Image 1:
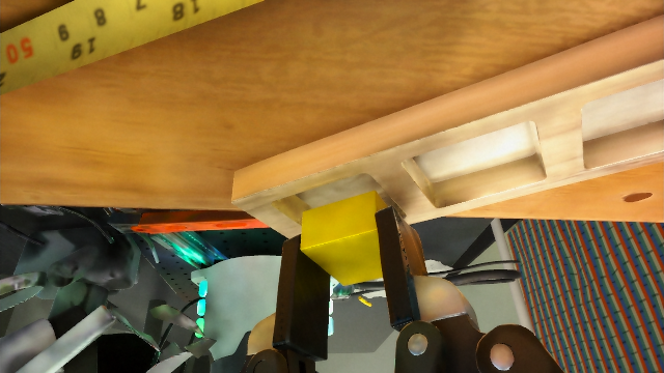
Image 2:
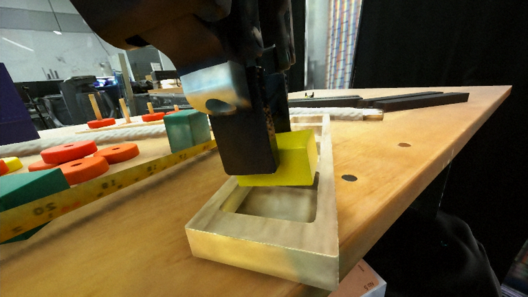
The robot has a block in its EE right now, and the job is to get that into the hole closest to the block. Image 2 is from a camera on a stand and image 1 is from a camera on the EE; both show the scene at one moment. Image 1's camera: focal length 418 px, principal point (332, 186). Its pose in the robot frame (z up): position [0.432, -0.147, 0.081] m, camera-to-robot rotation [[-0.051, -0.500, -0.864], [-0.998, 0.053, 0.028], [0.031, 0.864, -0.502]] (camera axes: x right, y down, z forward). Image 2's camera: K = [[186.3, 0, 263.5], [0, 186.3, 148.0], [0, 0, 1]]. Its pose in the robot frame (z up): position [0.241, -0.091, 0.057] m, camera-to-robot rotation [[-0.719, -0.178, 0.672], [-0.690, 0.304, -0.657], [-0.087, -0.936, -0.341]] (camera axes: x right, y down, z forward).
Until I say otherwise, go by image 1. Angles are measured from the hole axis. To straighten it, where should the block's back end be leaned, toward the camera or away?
It should be leaned away from the camera.

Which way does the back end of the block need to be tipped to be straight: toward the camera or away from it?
The back end needs to be tipped away from the camera.

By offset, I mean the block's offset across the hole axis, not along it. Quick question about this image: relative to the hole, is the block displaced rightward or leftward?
It's displaced rightward.

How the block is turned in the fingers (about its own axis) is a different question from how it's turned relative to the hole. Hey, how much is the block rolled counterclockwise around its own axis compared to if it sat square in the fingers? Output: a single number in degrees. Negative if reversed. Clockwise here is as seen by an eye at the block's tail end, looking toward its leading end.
-1
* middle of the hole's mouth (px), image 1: (341, 209)
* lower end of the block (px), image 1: (357, 223)
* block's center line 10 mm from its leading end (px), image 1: (358, 247)
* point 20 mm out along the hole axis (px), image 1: (343, 260)
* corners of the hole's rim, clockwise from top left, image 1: (267, 202), (367, 171), (408, 216), (321, 238)
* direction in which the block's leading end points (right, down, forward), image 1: [0.00, -0.79, 0.61]
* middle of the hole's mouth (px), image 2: (274, 188)
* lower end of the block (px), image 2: (281, 171)
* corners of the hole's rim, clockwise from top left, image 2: (251, 167), (319, 171), (315, 225), (216, 210)
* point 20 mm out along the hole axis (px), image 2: (271, 148)
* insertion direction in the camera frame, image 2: [0.09, 0.94, 0.34]
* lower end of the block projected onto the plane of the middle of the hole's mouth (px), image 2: (282, 182)
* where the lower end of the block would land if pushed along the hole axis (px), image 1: (356, 208)

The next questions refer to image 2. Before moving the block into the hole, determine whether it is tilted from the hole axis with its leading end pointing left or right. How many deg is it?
7° right

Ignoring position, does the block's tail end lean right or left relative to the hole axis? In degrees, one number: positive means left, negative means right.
7
